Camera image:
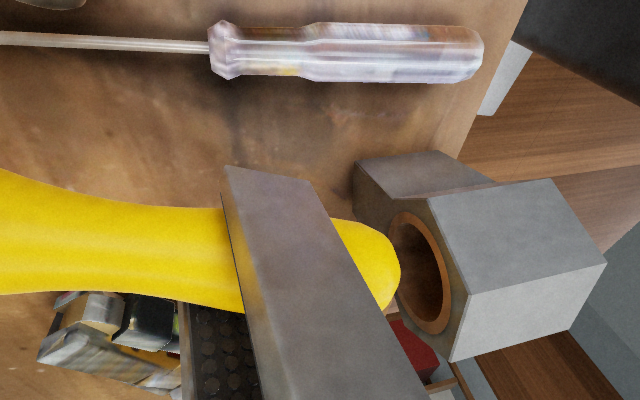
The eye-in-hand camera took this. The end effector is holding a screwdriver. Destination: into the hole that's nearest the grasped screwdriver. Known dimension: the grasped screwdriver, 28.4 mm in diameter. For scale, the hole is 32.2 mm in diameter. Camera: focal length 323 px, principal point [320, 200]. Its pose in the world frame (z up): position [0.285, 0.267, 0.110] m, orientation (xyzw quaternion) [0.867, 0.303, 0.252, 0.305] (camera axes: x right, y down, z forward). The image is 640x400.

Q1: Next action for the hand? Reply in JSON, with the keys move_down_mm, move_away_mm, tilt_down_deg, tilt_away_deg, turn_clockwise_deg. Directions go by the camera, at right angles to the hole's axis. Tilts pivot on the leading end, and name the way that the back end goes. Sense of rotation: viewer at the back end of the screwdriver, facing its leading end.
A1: {"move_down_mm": 1.4, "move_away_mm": 1.5, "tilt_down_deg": 12, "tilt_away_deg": 24, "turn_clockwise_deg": 0}
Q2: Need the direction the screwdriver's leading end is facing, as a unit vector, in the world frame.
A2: [0.96, 0.27, -0.01]
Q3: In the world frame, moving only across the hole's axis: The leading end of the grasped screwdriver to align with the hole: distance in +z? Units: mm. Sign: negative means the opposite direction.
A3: 0
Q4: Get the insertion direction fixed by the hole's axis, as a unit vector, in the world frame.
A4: [0.74, 0.67, 0.00]
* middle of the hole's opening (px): [413, 271]
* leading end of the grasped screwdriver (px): [384, 272]
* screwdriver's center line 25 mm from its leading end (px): [317, 266]
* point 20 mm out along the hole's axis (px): [356, 283]
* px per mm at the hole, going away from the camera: 1.3
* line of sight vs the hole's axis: 64.6°
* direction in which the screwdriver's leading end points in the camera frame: [0.85, 0.18, 0.50]
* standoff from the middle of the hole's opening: 11 mm
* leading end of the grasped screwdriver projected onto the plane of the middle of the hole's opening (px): [414, 266]
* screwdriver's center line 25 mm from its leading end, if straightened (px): [308, 288]
